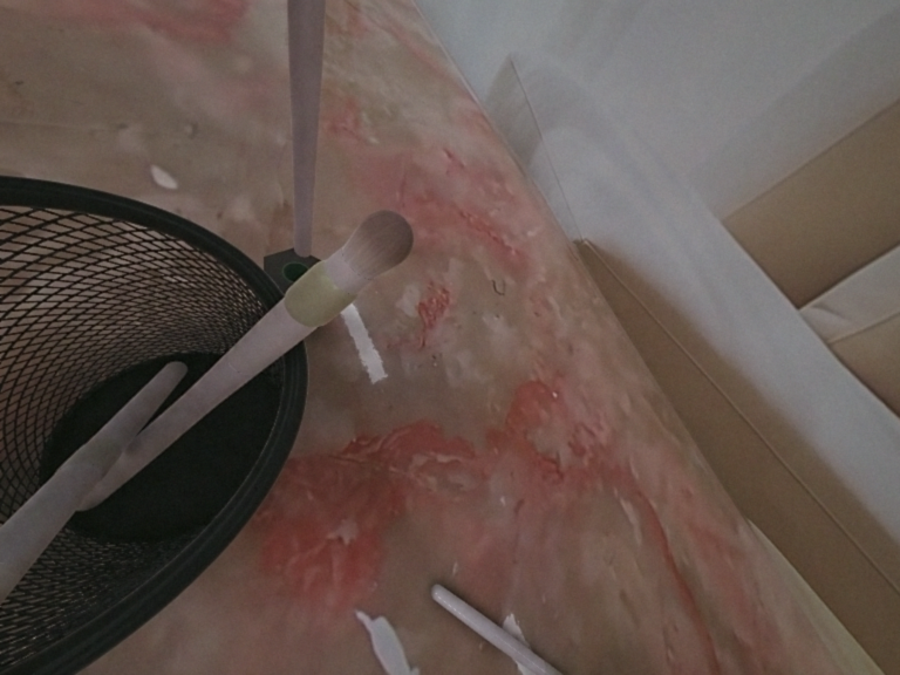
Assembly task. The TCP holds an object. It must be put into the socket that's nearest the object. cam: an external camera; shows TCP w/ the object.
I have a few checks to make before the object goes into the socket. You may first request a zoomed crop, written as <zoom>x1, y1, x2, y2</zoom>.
<zoom>220, 190, 370, 340</zoom>
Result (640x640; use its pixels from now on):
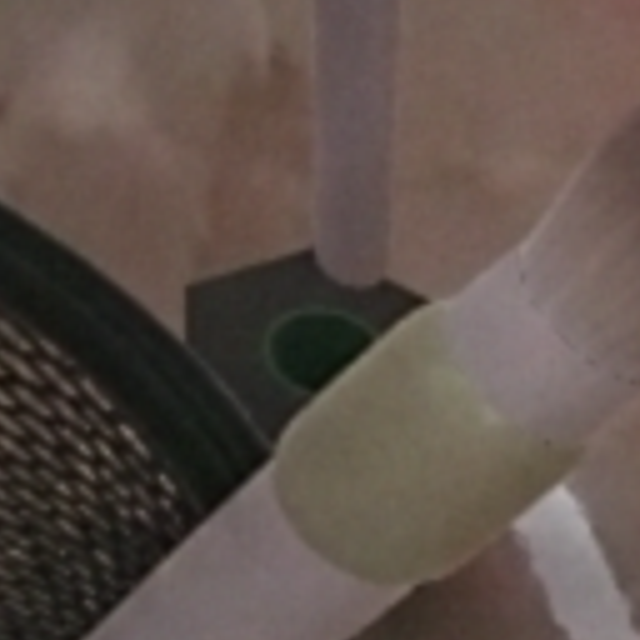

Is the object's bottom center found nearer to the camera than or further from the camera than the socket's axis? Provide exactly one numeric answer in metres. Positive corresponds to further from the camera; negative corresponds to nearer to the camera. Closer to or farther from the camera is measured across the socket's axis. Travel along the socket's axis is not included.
-0.0035

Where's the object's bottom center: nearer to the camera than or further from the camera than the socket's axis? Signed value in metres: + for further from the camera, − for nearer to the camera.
-0.0035

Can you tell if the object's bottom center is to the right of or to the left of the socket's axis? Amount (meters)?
Right, 0.0022 m

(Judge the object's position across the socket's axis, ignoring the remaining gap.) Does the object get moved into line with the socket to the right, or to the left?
left

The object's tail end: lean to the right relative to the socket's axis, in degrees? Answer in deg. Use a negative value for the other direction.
0
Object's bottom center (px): [353, 272]
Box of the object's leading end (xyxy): [320, 248, 385, 296]
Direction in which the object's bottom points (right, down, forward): [-0.45, 0.37, 0.81]
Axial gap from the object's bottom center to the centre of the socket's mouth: 0.0191 m
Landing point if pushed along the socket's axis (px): [350, 383]
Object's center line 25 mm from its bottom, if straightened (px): [359, 69]
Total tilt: 0°
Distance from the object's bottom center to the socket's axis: 0.0041 m
